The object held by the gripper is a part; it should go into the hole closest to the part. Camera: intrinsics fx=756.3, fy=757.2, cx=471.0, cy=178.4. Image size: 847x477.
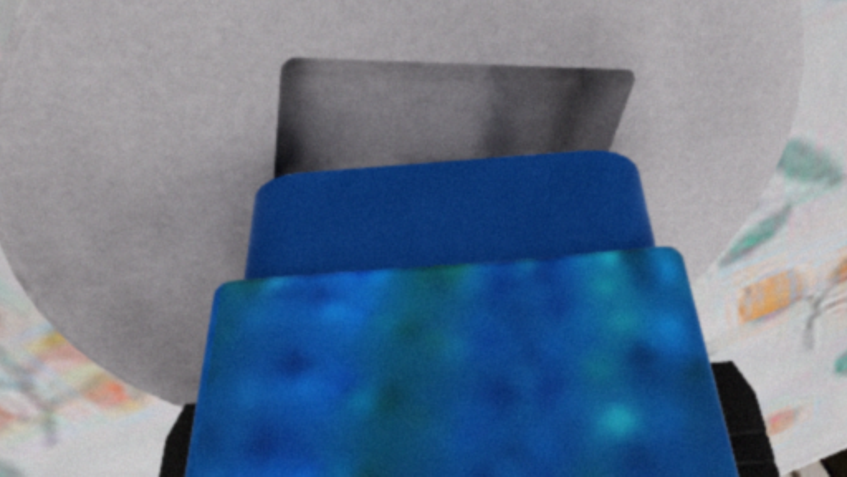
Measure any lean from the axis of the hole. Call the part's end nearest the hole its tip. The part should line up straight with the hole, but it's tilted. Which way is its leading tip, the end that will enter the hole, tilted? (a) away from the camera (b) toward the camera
b
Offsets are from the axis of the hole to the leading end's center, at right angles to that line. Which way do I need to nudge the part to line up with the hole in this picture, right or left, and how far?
Right, 0.6 mm
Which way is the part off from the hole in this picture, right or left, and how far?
Left, 0.6 mm
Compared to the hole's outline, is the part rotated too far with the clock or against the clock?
against
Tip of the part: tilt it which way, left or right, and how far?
14° to the left
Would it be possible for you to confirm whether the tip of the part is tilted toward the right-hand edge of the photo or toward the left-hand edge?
It is tilted toward the right-hand edge.
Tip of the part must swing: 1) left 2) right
1
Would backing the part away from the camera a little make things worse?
Yes
